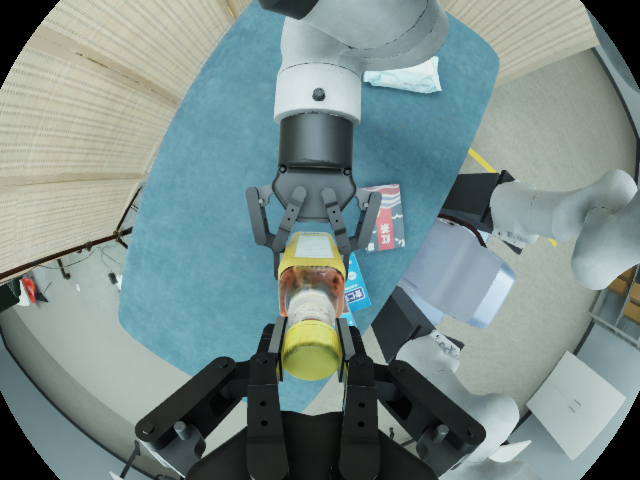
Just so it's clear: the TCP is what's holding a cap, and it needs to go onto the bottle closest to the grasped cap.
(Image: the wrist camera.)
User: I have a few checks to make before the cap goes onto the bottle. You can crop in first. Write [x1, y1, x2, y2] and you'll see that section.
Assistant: [240, 290, 340, 390]
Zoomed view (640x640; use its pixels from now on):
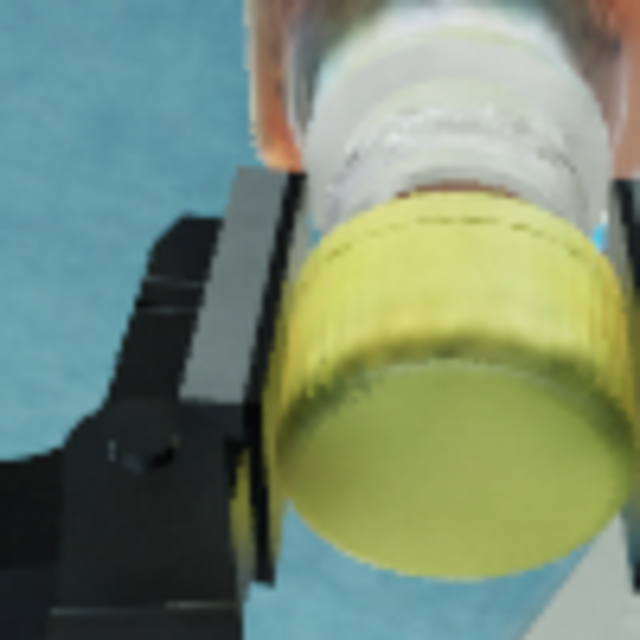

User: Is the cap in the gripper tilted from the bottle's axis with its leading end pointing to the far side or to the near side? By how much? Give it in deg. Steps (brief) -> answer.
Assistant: Leading end at (457, 312)
20 mm back along its center line: (457, 472)
If it were straight, that would be at (457, 448)
The difference has a component of 25.6 px to the far side
At about 8.82 px/mm, that's 25.6 / 8.82 = 2.9 mm
Its tail end leans asin(2.9 / 20) = 8° that way, so its leading end points to the near side
So: 8° to the near side
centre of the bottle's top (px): (457, 274)
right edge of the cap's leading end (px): (623, 311)
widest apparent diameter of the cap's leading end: 331 px
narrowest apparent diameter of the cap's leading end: 235 px
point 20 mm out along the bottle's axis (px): (456, 400)
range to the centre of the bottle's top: 15.5 cm
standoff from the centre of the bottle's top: 6.5 mm
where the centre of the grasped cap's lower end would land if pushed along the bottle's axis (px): (457, 274)
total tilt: 8°
